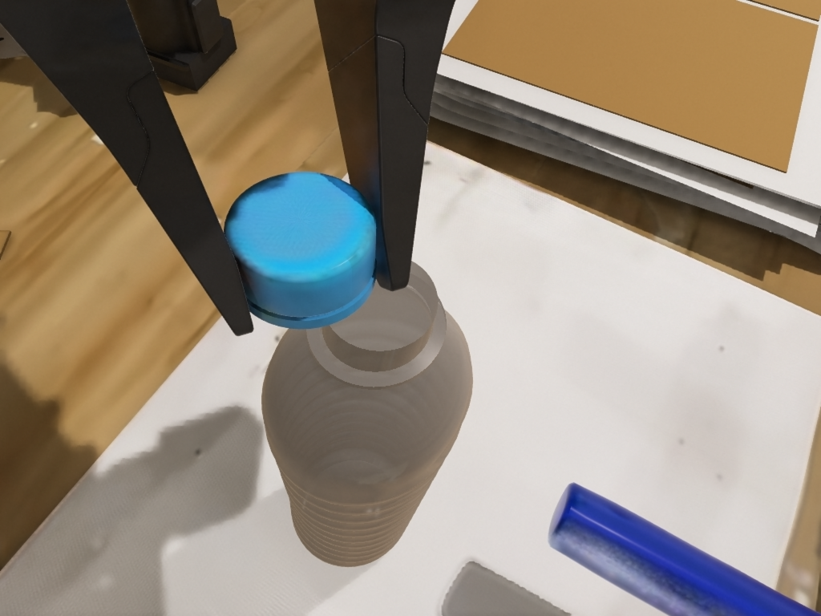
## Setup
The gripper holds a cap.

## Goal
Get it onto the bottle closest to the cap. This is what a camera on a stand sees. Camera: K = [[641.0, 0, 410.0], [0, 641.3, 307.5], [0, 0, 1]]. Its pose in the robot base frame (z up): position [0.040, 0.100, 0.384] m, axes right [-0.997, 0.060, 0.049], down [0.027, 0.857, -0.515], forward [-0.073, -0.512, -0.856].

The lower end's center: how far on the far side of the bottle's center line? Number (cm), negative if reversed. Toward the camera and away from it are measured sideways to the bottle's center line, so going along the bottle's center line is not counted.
0.7
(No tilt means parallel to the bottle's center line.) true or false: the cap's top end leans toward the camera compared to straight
false
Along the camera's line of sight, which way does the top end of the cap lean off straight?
Away from the camera
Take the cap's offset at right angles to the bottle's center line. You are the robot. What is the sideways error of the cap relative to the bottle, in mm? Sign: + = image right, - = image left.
-16 mm
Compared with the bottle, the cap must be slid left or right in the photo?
Right
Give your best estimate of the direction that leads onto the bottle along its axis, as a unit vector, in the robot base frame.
[0.00, 0.00, -1.00]
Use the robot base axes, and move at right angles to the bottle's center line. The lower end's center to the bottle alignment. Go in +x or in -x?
-x
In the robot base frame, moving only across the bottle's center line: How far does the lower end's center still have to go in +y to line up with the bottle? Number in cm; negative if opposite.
0.6
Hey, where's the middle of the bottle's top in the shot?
[380, 299]
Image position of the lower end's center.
[305, 270]
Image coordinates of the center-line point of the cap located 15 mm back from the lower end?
[300, 223]
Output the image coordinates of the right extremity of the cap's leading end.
[376, 267]
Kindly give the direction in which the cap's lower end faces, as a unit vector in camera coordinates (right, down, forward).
[-0.06, 0.60, 0.80]
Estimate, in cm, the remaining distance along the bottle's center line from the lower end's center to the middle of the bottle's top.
0.3 cm
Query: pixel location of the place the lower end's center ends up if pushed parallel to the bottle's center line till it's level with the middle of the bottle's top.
[306, 278]
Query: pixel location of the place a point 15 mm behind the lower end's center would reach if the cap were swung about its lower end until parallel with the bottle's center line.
[298, 229]
